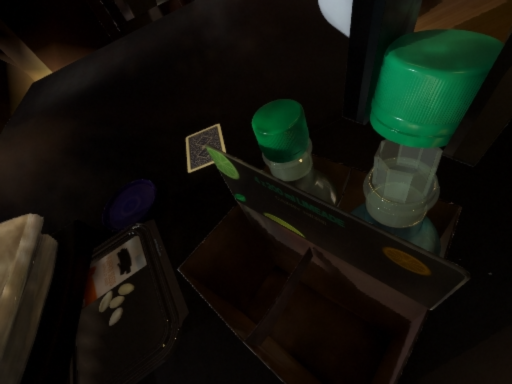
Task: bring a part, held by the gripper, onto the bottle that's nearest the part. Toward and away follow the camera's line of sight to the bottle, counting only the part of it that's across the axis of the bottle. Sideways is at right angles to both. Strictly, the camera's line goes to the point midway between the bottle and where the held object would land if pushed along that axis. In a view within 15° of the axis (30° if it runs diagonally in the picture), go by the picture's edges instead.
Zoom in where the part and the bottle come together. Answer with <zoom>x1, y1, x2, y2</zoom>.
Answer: <zoom>262, 0, 512, 250</zoom>
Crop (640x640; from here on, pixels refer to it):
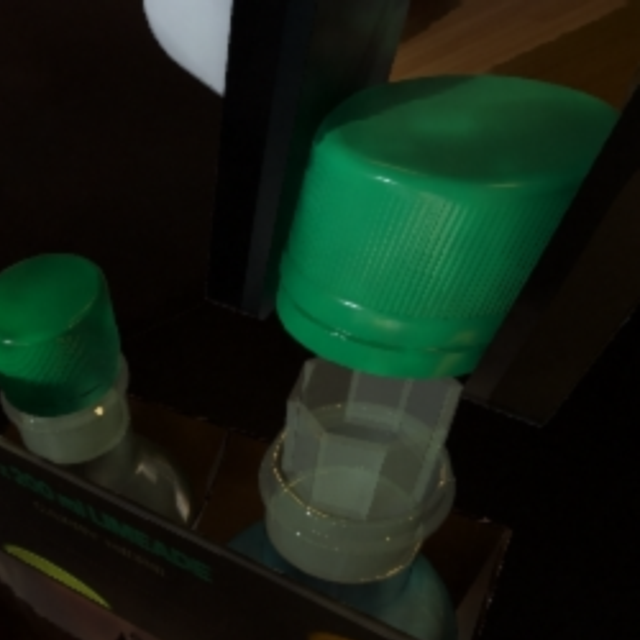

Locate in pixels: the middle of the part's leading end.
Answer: [392, 308]

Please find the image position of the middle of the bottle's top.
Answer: [372, 393]

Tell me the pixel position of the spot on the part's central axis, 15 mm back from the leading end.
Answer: [446, 174]

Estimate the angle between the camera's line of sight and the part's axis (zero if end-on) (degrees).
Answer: 57 degrees

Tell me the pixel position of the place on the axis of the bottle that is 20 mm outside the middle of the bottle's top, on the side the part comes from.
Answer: [401, 268]

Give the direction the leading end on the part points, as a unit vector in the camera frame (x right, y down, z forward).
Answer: [0.14, 0.64, 0.76]

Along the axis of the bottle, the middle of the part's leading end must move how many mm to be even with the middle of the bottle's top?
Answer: 16.1 mm

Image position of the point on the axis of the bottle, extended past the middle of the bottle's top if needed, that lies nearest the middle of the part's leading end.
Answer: [395, 297]

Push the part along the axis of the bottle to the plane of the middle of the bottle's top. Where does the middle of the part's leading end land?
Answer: [369, 404]

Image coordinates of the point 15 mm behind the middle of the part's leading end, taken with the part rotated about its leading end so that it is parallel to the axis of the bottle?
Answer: [421, 184]

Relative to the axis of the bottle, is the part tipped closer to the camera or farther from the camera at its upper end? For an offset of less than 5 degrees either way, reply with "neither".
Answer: farther

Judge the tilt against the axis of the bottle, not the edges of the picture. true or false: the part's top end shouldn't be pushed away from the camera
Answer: true

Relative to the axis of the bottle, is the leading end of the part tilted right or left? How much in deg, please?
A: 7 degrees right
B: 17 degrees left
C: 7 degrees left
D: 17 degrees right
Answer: C

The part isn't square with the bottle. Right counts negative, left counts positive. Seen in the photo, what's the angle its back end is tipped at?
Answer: -7°

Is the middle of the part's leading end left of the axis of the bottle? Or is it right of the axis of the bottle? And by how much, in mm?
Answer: 0.0 mm

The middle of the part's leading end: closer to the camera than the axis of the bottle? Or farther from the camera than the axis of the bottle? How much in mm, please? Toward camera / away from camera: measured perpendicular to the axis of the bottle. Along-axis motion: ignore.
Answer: closer, 1.9 mm
